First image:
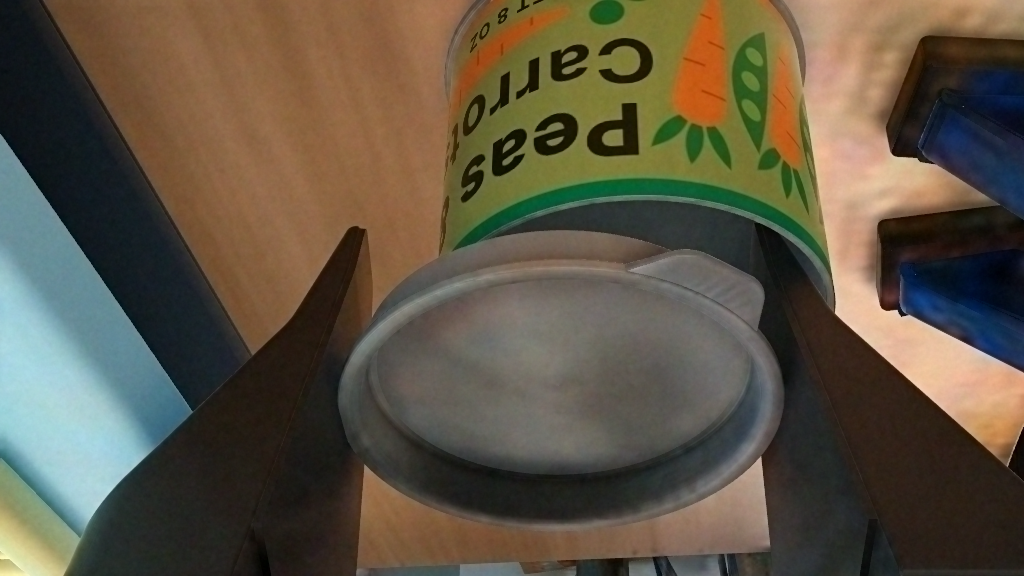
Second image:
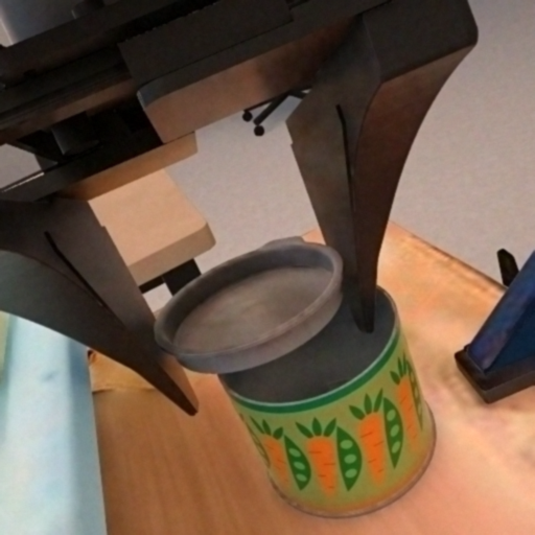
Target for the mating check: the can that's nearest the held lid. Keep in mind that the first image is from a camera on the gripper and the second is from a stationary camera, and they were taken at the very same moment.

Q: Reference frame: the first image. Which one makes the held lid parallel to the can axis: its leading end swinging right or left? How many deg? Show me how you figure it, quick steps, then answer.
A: Leading end at (558, 365)
10 mm back along its center line: (559, 419)
If it were straight, that would be at (558, 423)
The difference has a component of 1.6 px right
At about 6.81 px/mm, that's 1.6 / 6.81 = 0.2 mm
Its back end leans asin(0.2 / 10) = 1° that way, so its leading end points left
So: 1 deg right

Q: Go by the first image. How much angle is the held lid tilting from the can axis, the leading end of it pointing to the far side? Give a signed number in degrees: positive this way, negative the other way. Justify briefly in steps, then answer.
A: If it were straight, the held lid would be seen about 58° from end-on
It's seen about 52° from end-on
Its back end leans 58 - 52 = 6° to the near side, so its leading end points to the far side
So: 6

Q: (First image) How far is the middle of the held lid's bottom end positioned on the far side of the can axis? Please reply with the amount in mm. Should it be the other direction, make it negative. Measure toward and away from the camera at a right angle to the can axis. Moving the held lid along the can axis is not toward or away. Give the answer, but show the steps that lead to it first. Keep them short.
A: The first image: leading end at (558, 365), can at (632, 322)
The second image: leading end at (256, 315), can at (303, 333)
Let g be the gap along the axis, d the offset away from the first image's camera, and s the offset to the right in the first image
s ≈ -11.5 mm
In the first image it looks 6.0 mm out along the axis: 0.83 g + 0.56 d + 0.02 s = 6.0
In the second image it looks 11.1 mm out along the axis: 0.8 g - 0.59 d + 0.06 s = 11.1
Solving: g = 11.0 mm, d = -5.1 mm
So: -5.1
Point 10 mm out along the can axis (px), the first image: (634, 376)
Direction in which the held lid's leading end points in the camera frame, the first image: [0.01, -0.75, 0.66]
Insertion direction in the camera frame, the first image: [0.02, -0.81, 0.58]
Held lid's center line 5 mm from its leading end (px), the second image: (251, 303)
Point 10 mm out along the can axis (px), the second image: (293, 310)
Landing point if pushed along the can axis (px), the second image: (268, 340)
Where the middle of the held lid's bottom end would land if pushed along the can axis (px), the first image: (559, 305)
